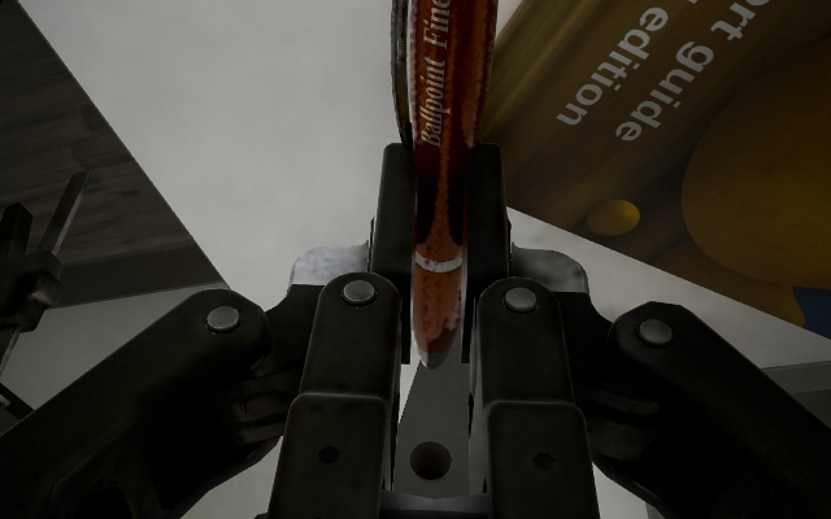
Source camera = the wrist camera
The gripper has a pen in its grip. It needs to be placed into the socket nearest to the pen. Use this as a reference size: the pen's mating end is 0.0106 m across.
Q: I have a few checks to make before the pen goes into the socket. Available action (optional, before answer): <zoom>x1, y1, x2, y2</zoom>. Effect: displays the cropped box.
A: <zoom>290, 199, 610, 519</zoom>
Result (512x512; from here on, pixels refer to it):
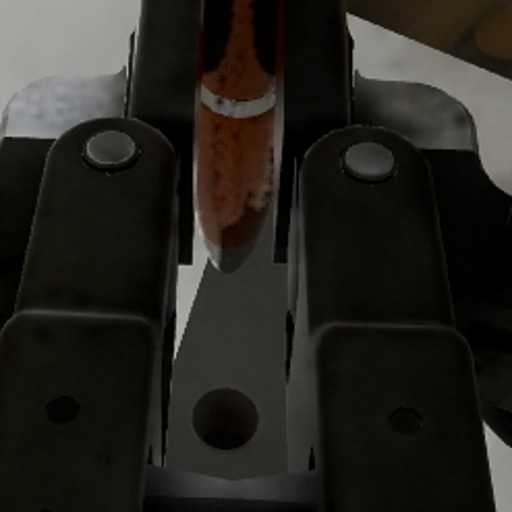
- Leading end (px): (227, 263)
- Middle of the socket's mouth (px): (225, 418)
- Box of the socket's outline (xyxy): [192, 388, 258, 449]
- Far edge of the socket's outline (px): (227, 388)
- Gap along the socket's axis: 35.1 mm
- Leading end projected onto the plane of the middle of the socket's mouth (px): (218, 368)
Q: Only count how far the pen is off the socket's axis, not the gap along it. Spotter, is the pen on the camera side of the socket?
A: No
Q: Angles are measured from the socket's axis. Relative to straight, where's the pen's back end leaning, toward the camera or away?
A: It's leaning toward the camera.
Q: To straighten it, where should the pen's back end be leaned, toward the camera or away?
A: It should be leaned away from the camera.
